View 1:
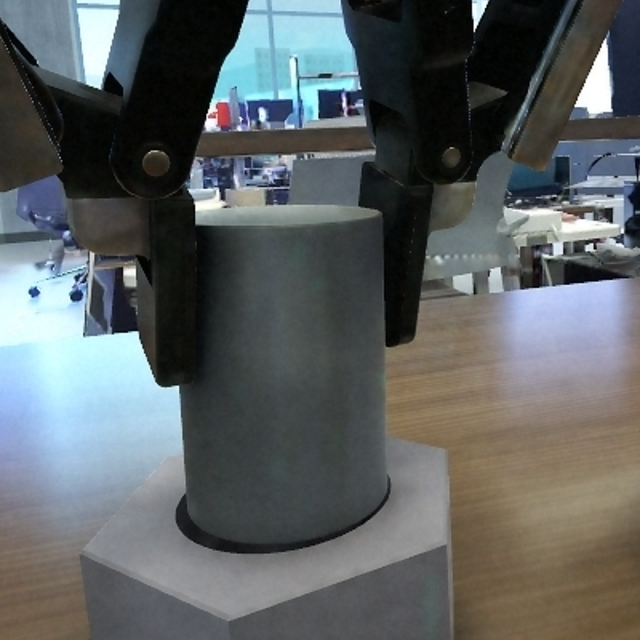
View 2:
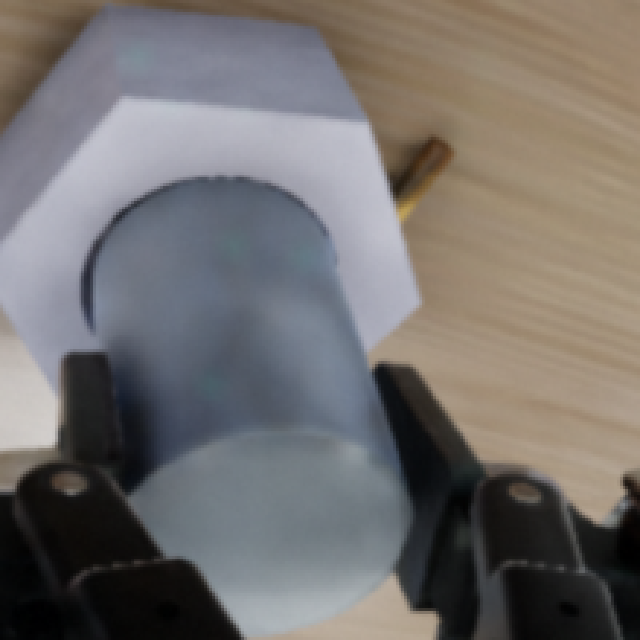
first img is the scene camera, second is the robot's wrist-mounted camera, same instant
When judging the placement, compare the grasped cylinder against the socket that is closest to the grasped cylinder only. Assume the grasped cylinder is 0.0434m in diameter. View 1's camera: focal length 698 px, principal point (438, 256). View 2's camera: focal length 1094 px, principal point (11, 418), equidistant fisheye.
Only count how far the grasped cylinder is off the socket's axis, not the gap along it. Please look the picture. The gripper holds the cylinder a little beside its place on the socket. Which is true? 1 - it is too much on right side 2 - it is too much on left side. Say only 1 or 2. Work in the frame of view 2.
1
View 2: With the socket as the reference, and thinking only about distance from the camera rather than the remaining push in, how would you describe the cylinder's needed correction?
Further from the camera
